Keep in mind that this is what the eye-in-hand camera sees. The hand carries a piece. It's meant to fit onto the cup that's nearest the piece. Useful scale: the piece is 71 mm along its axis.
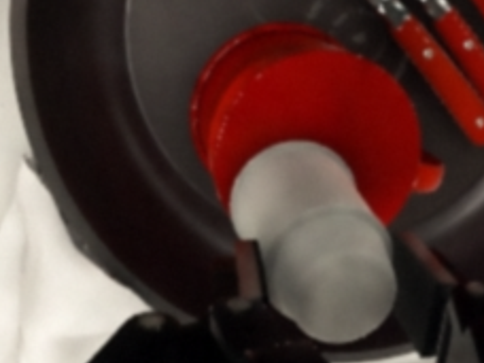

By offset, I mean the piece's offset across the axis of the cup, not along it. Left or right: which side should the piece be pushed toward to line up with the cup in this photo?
right

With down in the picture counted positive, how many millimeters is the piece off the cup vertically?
14.1 mm

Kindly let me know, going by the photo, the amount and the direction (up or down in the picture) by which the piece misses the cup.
Down, 14.1 mm

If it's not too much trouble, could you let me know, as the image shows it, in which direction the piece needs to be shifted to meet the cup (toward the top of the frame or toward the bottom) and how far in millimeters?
Toward the top of the frame, 14.1 mm
